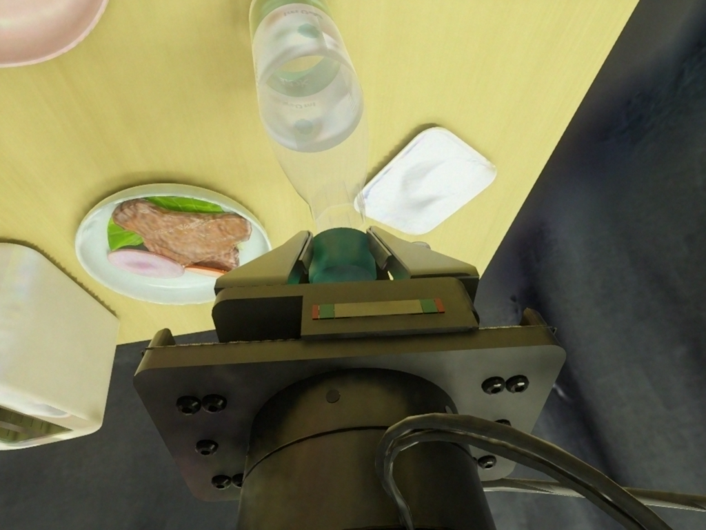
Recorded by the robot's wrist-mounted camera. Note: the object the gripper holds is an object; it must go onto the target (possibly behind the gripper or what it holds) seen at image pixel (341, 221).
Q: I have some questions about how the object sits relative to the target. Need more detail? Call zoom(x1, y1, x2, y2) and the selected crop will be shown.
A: zoom(290, 190, 410, 310)
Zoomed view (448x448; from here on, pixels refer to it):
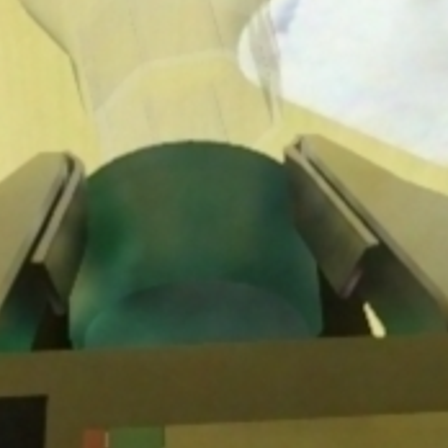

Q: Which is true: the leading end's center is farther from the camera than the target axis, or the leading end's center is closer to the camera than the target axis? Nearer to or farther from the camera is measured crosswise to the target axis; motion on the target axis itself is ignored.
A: Farther

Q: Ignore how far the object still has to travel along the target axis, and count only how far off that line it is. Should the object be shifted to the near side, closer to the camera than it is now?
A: Yes

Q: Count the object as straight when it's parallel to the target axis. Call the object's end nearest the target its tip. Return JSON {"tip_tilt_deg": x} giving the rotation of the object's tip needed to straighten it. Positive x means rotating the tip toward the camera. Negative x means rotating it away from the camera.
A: {"tip_tilt_deg": 2.1}

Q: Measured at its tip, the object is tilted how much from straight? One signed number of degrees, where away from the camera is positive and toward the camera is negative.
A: +2.1°

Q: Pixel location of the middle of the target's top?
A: (192, 119)

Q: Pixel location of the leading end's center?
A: (191, 223)

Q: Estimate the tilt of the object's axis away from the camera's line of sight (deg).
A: 51.8

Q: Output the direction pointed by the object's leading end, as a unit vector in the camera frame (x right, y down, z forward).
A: [-0.05, -0.81, 0.59]

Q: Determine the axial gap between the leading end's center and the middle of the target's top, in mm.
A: 7.8

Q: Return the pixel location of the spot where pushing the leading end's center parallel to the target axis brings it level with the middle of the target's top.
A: (180, 176)

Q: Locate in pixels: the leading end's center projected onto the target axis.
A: (204, 167)

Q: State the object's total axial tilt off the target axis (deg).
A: 8.9
